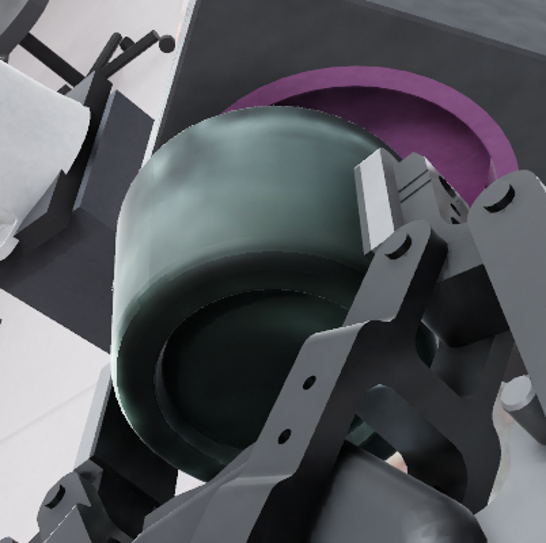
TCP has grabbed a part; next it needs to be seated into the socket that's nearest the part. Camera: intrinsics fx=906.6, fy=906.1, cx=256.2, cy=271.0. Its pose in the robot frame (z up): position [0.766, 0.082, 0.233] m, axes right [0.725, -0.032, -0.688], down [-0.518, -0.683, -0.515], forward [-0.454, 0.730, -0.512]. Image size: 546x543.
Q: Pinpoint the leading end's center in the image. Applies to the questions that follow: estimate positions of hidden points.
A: x=275, y=253
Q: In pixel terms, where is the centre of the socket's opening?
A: x=347, y=208
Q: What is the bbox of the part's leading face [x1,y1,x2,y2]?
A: [116, 106, 435, 375]
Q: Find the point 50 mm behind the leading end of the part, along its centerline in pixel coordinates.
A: x=273, y=388
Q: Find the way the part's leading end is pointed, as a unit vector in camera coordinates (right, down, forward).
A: [0.02, -0.55, 0.84]
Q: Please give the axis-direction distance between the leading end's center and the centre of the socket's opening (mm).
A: 26.5 mm
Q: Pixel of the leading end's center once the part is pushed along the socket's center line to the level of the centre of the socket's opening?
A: x=278, y=181
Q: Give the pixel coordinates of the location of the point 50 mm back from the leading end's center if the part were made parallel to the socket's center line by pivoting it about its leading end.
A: x=269, y=427
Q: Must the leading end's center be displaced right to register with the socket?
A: yes
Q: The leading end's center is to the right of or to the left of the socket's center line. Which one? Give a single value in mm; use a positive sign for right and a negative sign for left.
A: -18.6
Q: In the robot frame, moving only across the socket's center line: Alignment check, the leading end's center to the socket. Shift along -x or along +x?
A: +x
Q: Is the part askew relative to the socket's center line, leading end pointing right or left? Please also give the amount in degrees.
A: left, 2 deg
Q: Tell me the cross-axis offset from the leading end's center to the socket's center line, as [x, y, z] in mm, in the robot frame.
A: [7.7, -0.8, -19.4]
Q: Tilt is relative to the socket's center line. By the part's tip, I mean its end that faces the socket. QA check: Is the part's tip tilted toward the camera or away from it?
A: The tip is tilted 14° away from the camera.
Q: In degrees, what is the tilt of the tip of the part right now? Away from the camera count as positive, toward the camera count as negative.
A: +14°
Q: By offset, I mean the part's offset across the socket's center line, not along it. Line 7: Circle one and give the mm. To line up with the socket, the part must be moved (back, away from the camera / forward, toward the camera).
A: Back, away from the camera, 9.6 mm
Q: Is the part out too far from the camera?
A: No
